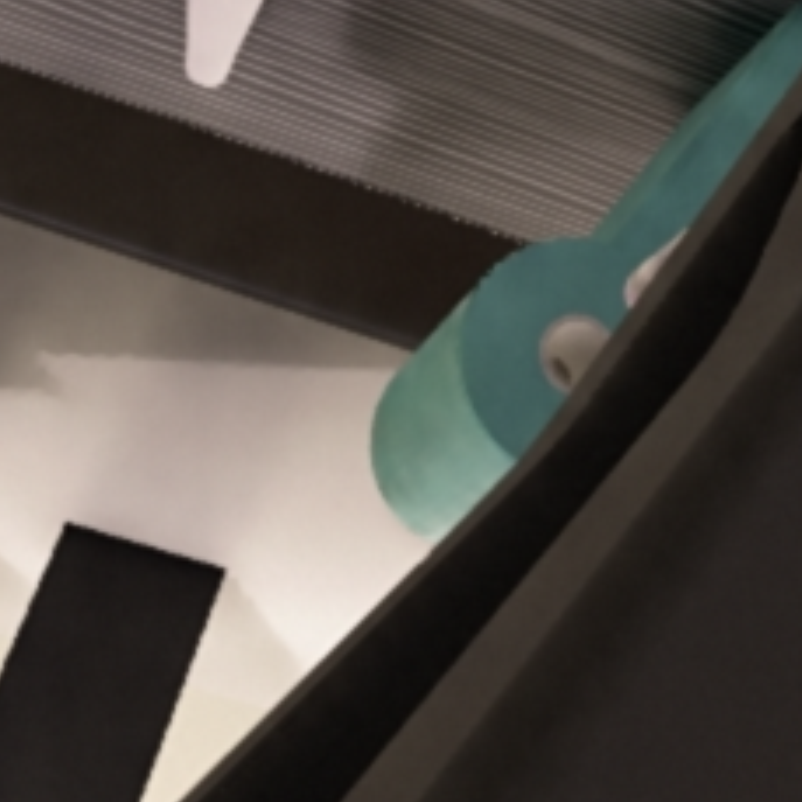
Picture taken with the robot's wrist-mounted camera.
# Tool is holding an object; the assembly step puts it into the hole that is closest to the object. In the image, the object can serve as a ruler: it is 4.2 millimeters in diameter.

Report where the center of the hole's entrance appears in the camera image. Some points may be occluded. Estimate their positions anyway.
(578, 354)
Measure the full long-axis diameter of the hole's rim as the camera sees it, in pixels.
67
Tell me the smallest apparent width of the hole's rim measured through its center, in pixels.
61
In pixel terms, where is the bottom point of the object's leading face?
(649, 325)
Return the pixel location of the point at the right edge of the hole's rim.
(609, 357)
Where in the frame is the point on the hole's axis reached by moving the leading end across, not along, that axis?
(673, 277)
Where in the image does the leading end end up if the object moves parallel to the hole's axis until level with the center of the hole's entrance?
(557, 371)
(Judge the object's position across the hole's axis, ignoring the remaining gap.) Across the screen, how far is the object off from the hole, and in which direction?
1.7 mm to the left
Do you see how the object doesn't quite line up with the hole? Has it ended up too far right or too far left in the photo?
It's ended up too far left.
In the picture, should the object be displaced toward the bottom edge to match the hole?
No
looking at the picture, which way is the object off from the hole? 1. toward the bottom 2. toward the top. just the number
1
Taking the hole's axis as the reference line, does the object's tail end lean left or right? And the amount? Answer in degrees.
Can't tell exactly from this view: probably between 10° left and 32° right. A closer look or another angle would help.
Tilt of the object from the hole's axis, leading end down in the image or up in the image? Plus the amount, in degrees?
Can't tell exactly from this view: probably between 18° up and 23° down. I'd look again from closer, or from another side.
